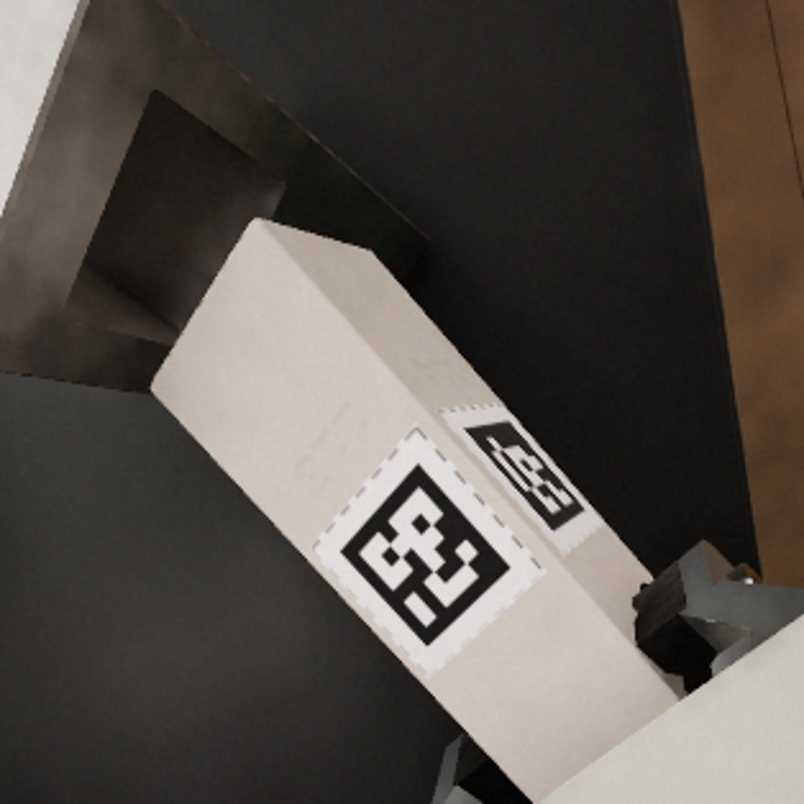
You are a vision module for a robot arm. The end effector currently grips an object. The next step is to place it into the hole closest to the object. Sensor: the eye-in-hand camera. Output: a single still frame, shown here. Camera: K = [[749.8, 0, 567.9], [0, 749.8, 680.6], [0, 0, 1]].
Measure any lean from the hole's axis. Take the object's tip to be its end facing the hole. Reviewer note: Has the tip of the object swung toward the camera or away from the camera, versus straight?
The tip has swung 4° toward the camera.
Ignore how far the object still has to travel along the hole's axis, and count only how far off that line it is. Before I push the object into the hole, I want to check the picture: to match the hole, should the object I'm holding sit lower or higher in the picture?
higher
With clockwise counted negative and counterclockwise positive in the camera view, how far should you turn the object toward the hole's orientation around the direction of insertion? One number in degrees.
-9°
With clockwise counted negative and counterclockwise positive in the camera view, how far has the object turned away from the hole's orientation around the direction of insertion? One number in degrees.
+9°
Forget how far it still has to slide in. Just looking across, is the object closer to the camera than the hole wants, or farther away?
farther away
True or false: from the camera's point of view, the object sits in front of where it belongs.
False
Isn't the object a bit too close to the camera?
No
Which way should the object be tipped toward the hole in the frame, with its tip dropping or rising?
dropping
